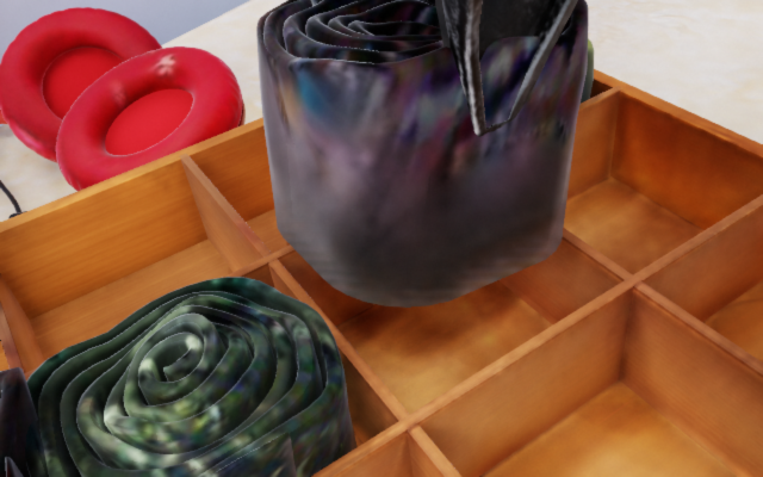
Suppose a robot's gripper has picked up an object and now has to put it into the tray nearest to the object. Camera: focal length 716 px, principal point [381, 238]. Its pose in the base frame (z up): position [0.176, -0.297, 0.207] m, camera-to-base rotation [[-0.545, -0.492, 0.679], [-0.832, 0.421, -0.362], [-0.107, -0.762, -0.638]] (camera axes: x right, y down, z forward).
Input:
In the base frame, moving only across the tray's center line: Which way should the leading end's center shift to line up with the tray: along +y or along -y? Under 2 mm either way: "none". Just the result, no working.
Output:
none
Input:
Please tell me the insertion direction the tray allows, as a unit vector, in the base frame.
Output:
[0.00, 0.00, -1.00]
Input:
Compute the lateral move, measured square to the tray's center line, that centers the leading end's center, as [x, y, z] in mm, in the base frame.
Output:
[-14.1, 1.1, 0.0]
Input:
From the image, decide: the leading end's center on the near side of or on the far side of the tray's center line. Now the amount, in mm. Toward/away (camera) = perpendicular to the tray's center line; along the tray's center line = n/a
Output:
Far side, 12.4 mm
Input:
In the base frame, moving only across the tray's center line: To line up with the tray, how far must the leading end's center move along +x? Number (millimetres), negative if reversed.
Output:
-14.1
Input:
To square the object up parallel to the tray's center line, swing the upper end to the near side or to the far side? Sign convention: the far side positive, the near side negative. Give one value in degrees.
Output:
-7.3
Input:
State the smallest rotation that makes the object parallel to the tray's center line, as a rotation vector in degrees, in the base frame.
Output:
[-7, -4, 0]
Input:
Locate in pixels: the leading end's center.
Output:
[416, 222]
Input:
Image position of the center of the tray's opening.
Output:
[441, 268]
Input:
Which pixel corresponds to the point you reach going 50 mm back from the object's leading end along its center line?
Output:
[415, 76]
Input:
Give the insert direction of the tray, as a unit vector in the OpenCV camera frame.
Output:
[0.11, 0.76, 0.64]
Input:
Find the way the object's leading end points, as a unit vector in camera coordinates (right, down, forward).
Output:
[0.03, 0.84, 0.54]
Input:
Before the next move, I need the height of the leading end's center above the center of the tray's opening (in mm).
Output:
9.9 mm
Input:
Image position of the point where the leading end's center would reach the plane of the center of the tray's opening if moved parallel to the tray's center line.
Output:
[419, 245]
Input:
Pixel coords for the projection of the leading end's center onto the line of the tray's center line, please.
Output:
[439, 245]
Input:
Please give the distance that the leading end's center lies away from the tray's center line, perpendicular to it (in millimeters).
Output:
14.1 mm
